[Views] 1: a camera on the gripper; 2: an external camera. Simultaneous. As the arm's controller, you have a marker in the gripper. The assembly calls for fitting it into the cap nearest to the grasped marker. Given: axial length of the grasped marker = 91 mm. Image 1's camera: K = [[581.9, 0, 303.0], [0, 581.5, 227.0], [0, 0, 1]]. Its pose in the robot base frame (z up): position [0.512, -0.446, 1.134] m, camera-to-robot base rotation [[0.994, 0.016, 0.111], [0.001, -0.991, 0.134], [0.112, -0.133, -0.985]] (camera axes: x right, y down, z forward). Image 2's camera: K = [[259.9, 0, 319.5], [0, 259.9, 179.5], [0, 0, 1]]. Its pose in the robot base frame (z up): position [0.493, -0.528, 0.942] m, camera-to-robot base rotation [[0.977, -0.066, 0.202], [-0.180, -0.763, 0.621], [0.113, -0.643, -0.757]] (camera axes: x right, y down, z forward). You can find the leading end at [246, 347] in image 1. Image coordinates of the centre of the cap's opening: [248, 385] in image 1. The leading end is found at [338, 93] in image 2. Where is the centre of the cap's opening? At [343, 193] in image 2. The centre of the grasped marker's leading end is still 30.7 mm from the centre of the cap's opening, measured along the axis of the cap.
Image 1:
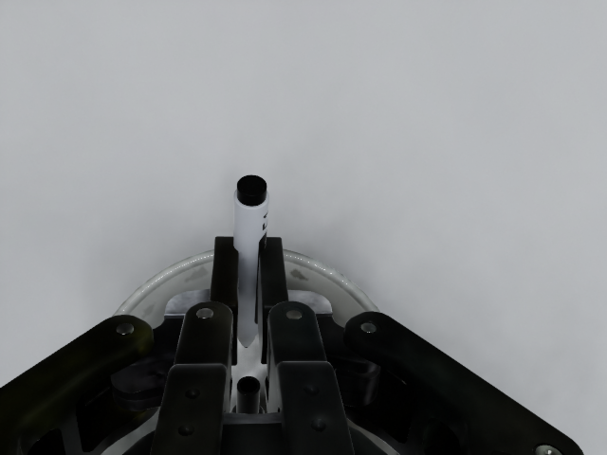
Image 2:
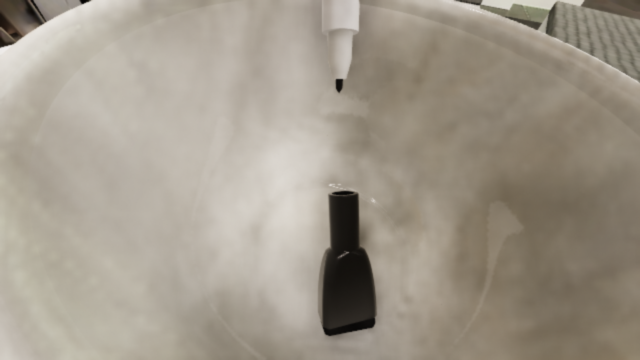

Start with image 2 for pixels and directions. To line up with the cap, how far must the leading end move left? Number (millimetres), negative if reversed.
-0.2

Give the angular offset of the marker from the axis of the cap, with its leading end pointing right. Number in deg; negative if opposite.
-3

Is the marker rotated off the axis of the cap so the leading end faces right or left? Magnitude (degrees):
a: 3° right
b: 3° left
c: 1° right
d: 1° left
b

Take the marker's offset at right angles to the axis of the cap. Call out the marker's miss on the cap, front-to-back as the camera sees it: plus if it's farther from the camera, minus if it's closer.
-5.3 mm

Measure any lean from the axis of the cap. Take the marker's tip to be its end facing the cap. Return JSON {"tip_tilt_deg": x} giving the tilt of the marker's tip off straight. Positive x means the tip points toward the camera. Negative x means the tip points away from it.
{"tip_tilt_deg": -11}

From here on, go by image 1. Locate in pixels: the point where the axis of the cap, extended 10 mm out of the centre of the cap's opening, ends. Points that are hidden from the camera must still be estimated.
[249, 370]

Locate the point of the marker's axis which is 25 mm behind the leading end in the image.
[247, 313]

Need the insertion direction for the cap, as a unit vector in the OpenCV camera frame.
[-0.08, 0.79, 0.61]

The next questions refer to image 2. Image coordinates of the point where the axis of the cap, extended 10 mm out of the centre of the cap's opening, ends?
[342, 162]

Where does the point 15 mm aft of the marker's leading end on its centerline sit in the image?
[340, 36]

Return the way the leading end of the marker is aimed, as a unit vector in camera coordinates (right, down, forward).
[0.00, 0.95, 0.31]

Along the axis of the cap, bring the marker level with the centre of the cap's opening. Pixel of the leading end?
[342, 195]

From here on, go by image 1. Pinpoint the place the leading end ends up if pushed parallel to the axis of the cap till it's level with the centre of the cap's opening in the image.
[244, 395]
